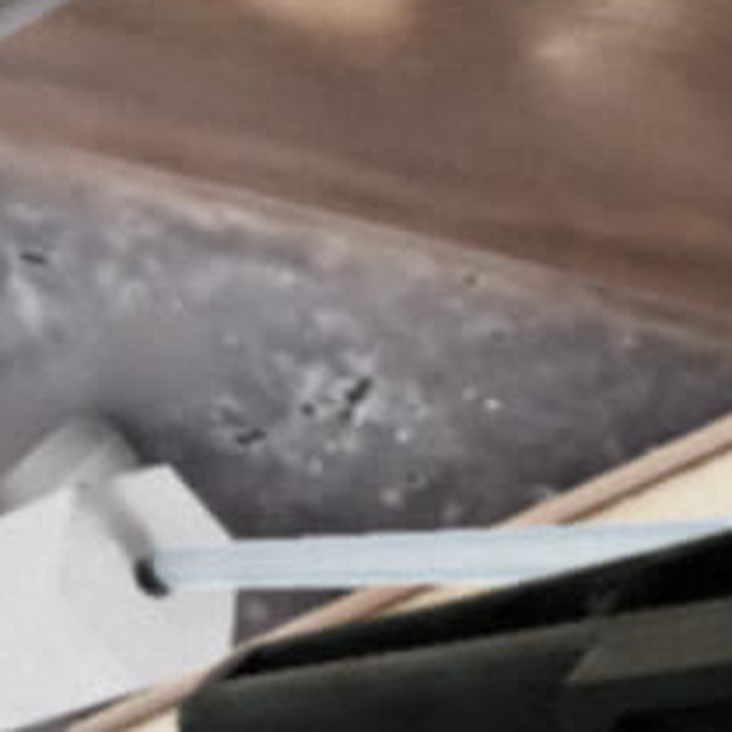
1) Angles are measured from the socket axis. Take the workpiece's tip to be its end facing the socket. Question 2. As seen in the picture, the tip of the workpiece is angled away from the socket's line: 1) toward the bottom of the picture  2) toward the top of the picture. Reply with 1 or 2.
2

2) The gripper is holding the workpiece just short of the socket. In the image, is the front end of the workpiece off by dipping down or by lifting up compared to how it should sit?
up

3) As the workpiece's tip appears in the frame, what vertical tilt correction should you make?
Tip tilted down

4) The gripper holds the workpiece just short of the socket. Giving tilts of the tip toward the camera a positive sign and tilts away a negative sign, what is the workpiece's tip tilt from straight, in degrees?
-10.6°

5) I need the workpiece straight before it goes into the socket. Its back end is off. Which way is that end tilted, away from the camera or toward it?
Toward the camera.

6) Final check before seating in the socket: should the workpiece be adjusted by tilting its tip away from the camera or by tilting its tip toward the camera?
It should be adjusted by tilting its tip 10.6° toward the camera.
